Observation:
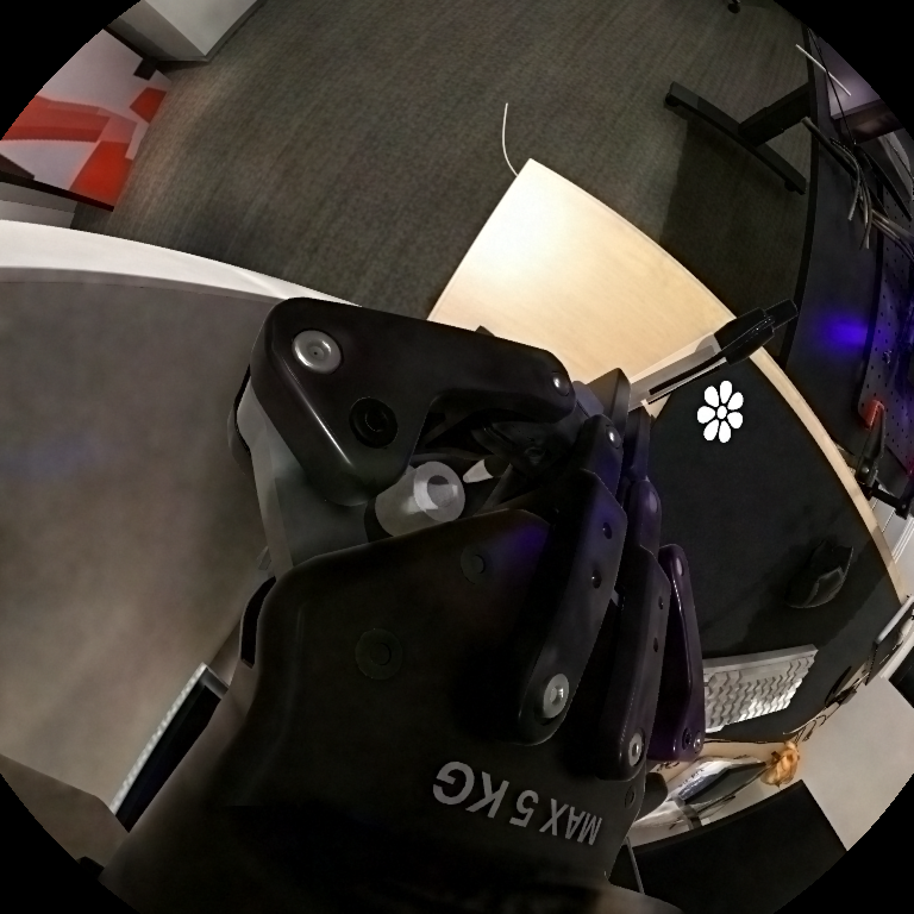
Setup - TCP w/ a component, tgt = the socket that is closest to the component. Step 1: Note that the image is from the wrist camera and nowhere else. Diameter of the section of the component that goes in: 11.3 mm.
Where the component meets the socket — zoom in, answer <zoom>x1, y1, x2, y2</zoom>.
<zoom>370, 410, 510, 550</zoom>
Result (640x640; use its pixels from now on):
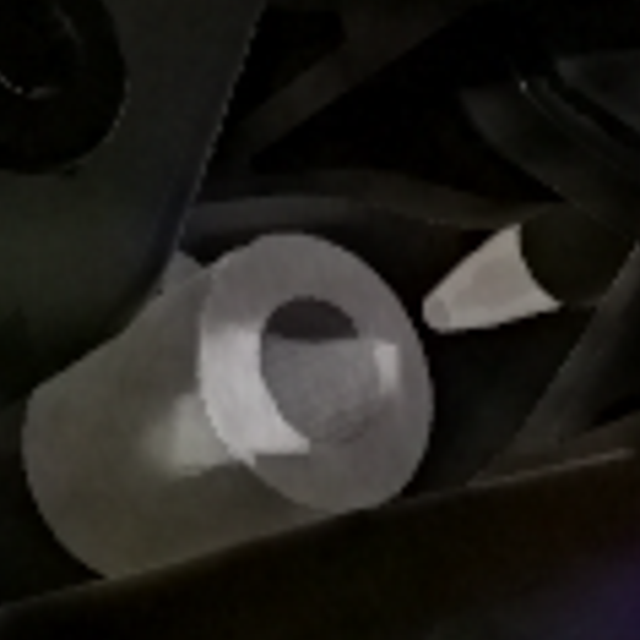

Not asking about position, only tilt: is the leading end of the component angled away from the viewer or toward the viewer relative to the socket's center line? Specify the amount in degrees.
toward, 1°

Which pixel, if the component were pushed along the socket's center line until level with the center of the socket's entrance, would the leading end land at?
[297, 381]

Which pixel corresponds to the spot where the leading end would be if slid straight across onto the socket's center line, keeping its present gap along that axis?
[460, 303]

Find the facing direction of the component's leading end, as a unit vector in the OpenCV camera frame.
[-0.64, 0.36, 0.68]

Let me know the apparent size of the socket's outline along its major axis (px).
155 px

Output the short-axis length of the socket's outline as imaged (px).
115 px

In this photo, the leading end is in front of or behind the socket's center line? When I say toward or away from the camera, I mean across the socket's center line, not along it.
in front

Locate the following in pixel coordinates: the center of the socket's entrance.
[321, 370]
